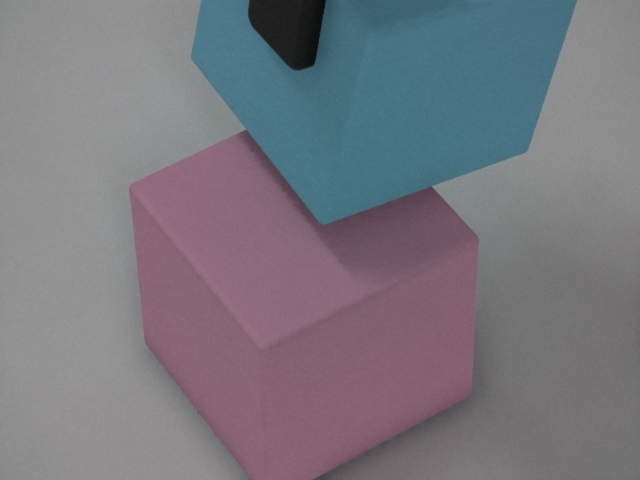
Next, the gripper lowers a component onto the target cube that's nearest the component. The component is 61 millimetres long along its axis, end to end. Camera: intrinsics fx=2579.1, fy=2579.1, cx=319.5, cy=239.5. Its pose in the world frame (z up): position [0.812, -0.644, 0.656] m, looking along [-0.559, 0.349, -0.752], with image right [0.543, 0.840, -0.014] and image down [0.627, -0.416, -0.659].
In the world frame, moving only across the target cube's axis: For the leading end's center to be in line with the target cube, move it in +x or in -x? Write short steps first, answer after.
Move right ≈ -13.7 mm, along [0.54, 0.84, 0.00]
Move away from the camera ≈ -23.8 mm, along [-0.84, 0.54, 0.00]
x: -13.7 × 0.54 + -23.8 × -0.84 = 12.6 mm
=> +x
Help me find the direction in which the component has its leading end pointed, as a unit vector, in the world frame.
[-0.08, -0.17, -0.98]
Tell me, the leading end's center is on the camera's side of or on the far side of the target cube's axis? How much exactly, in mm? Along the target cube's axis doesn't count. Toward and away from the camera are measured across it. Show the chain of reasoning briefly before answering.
Leading end at (358, 106), target cube at (302, 209)
Gap along the axis ≈ 10.3 mm
Pushed straight on, it lands at (358, 135)
Its miss has a component of 73.1 px away from the camera
Scale that way ≈ 3.08 px/mm
Offset = 73.1 / 3.08 = 23.7 mm
=> Far side, 23.7 mm
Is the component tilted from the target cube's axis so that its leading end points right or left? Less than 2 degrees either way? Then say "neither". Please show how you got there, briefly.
Leading end at (358, 106)
30 mm back along its center line: (381, 14)
If it were straight, that would be at (358, 15)
The difference has a component of 23.9 px right
At about 4.34 px/mm, that's 23.9 / 4.34 = 5.5 mm
Its rear end leans asin(5.5 / 30) = 11° that way, so its leading end points left
=> Left
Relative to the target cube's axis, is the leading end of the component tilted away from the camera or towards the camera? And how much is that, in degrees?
Towards, 1 degree
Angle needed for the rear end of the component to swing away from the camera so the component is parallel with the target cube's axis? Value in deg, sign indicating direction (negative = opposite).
-1
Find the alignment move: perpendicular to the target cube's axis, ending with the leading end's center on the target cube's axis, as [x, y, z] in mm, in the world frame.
[12.7, -24.3, 0.0]
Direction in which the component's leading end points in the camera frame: [-0.17, 0.67, 0.72]
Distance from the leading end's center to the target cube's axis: 27.4 mm
